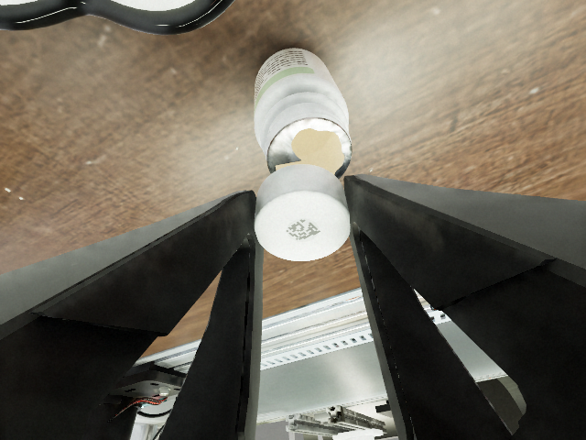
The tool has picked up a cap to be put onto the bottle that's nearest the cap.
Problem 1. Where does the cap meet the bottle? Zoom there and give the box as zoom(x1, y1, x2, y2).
zoom(230, 60, 420, 250)
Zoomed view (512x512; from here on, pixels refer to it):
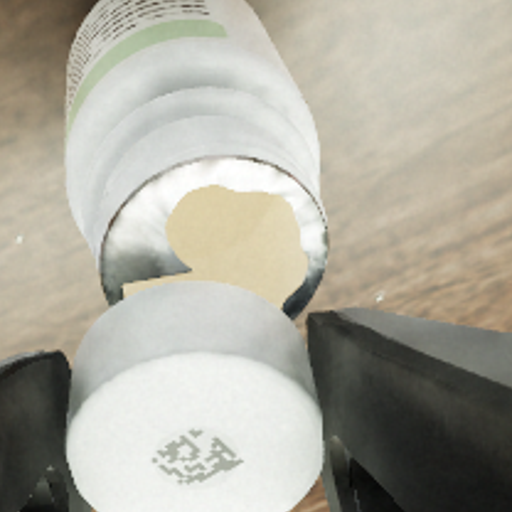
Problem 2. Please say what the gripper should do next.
Tilt the cap's rear end 3° right and 5° away from the camera, pivoting on its leading end. Shift the cap 4.7 mm right and 12.2 mm toward the camera. Then push it straight on.
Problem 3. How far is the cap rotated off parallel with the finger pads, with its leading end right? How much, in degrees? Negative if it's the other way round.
0
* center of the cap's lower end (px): (191,384)
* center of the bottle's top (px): (215,269)
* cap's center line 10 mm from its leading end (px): (195,447)
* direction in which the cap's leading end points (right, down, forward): [-0.02, -0.66, 0.75]
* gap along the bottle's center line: 2.3 mm
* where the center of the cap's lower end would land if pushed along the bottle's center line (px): (188,370)
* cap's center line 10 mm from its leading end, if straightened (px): (202,452)
